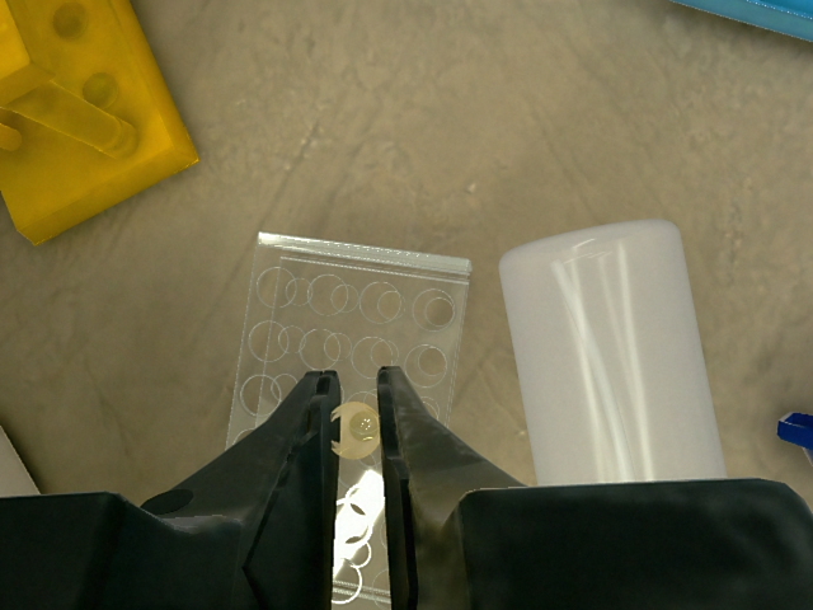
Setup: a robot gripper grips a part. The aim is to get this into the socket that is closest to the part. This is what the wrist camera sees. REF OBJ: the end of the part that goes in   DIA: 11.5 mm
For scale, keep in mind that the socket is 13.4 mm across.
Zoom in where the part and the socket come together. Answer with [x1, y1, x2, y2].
[310, 360, 440, 490]
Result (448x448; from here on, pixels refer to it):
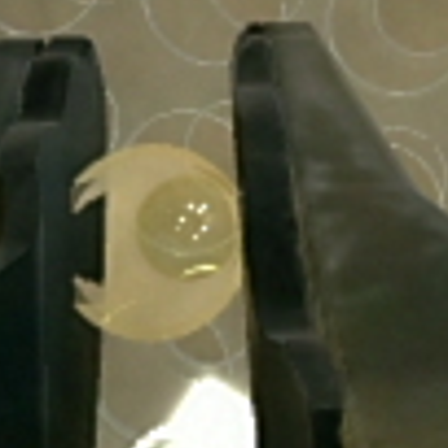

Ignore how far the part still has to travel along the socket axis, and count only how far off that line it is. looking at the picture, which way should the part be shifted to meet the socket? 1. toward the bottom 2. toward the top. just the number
2

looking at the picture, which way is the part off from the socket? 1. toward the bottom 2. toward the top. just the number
1

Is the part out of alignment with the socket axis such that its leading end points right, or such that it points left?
Left

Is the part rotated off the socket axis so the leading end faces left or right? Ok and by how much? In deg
Left, 9.1°

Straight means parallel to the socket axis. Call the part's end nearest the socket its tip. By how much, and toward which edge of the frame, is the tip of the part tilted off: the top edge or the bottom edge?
8.2° toward the bottom edge

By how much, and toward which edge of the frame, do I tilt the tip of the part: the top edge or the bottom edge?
8.2° toward the top edge

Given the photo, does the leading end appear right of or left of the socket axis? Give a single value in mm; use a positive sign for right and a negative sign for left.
0.8

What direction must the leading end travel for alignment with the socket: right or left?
Left
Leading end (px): (189, 226)
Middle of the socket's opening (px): (186, 182)
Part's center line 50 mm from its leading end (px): (168, 235)
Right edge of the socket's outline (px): (256, 183)
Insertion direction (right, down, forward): [0.12, 0.03, 0.99]
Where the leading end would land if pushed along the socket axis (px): (194, 222)
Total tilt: 12.3°
